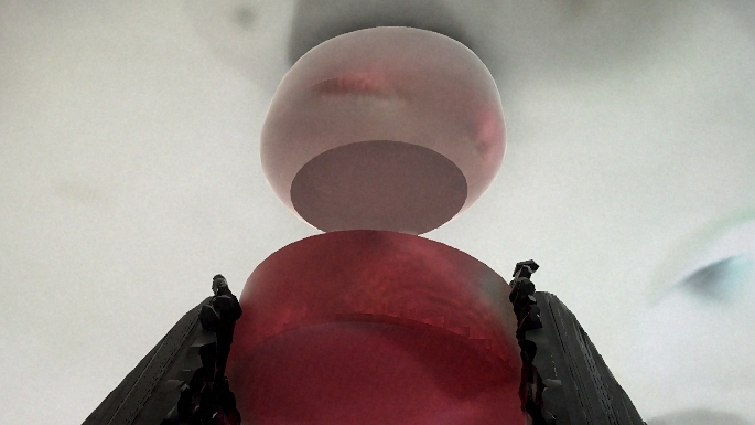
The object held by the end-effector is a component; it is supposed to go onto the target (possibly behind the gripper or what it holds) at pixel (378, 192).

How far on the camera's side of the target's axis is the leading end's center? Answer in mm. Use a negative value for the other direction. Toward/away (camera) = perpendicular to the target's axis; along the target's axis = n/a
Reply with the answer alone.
9
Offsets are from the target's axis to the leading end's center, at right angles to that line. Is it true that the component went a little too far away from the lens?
No
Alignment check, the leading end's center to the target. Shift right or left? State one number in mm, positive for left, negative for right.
1
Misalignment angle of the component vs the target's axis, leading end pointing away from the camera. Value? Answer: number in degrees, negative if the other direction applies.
-1
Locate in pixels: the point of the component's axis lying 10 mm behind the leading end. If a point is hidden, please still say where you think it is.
(374, 386)
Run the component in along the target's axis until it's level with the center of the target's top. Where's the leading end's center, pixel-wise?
(388, 146)
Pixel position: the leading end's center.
(381, 321)
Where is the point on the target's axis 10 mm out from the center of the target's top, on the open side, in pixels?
(376, 234)
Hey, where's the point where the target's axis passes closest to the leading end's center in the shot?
(369, 371)
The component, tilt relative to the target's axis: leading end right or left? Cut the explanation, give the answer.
right
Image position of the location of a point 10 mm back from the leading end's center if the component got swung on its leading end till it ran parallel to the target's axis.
(378, 386)
